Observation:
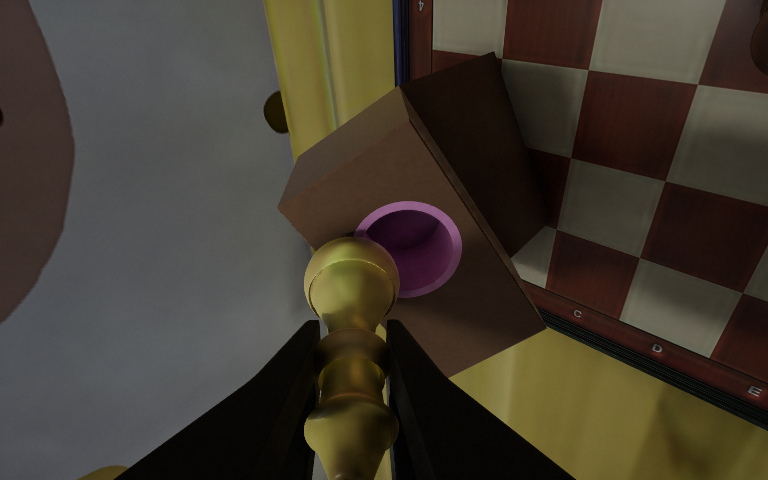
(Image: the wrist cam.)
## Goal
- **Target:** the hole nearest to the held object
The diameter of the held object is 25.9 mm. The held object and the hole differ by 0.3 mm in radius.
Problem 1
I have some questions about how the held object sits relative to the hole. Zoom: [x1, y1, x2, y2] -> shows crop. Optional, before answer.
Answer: [140, 80, 540, 480]
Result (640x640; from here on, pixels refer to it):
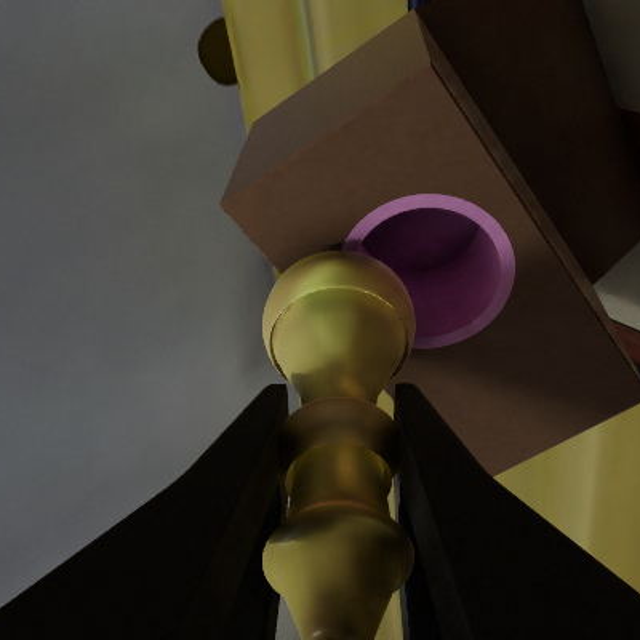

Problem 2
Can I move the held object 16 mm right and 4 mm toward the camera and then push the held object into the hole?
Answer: Yes. It's already straight, so go ahead.
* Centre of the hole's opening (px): [426, 275]
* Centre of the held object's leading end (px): [339, 309]
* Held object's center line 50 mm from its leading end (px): [338, 550]
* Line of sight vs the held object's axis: 34°
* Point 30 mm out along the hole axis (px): [441, 383]
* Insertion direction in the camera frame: [-0.03, -0.48, 0.88]
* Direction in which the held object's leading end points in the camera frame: [-0.06, -0.50, 0.86]
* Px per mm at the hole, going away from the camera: 4.9

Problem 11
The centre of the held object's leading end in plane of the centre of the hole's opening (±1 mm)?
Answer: No
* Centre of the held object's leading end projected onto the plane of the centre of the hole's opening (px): [340, 299]
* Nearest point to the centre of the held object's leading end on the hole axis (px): [427, 285]
